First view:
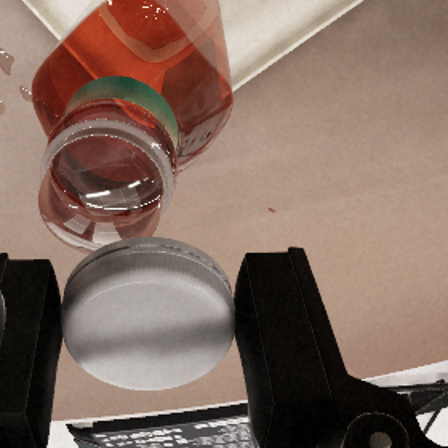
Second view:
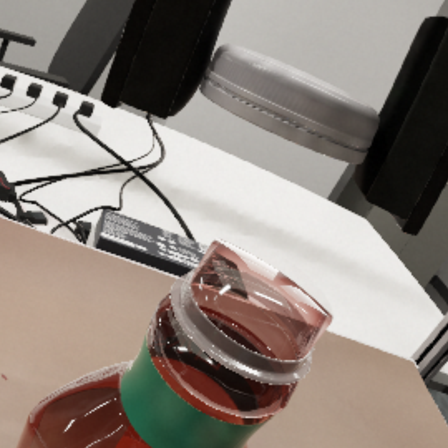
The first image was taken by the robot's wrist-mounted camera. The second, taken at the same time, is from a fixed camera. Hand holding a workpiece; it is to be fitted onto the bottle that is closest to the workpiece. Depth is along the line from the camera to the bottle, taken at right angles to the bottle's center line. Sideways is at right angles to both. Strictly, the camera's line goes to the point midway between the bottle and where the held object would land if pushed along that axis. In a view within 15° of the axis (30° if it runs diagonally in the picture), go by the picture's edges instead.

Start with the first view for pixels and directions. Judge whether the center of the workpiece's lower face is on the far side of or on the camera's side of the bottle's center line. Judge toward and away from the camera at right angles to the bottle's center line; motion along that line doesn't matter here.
far side
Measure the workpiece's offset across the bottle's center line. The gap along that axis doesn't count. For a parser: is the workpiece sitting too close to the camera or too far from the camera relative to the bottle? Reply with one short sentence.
It is too far from the camera.
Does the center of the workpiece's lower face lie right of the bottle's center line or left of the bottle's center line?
right
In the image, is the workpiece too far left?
No
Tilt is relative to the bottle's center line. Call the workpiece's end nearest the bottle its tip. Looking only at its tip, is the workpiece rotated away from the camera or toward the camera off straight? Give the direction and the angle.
Away from the camera, 2°
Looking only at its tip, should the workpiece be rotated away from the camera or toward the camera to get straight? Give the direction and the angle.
Toward the camera, 2°
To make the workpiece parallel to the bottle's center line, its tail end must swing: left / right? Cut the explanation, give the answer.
left
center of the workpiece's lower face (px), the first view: [147, 304]
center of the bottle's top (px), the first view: [98, 208]
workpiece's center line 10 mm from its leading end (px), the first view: [148, 334]
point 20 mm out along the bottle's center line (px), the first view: [86, 252]
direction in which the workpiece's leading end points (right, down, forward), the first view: [-0.06, -0.50, 0.86]
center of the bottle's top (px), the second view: [273, 279]
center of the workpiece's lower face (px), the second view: [282, 122]
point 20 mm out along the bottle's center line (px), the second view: [317, 212]
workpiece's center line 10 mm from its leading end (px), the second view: [299, 82]
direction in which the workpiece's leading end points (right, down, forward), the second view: [-0.33, 0.79, 0.52]
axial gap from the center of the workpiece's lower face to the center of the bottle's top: 33.5 mm
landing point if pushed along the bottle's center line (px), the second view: [214, 240]
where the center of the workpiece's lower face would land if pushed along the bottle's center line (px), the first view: [157, 223]
